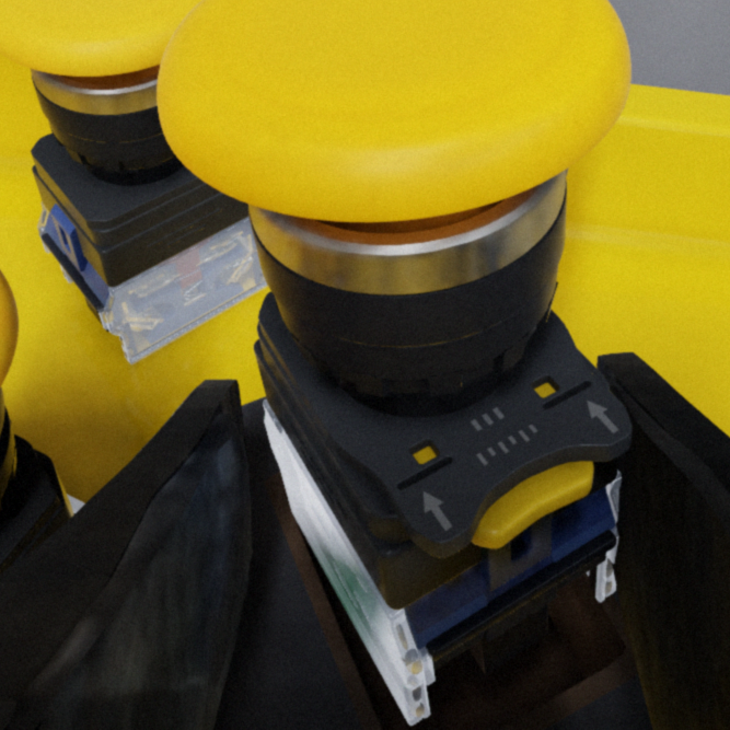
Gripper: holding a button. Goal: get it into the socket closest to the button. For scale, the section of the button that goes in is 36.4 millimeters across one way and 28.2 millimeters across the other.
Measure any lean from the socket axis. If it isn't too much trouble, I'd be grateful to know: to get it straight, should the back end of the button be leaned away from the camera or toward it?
Toward
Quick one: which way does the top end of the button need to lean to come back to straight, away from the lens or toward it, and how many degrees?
Toward the lens, 6°
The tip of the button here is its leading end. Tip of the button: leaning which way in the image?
Right
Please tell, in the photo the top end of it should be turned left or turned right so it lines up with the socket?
right
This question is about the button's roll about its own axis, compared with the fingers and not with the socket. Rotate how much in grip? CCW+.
-28°
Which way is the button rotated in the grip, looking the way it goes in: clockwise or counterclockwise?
counterclockwise
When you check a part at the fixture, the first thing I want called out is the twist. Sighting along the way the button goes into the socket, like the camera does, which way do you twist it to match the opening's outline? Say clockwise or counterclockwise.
clockwise
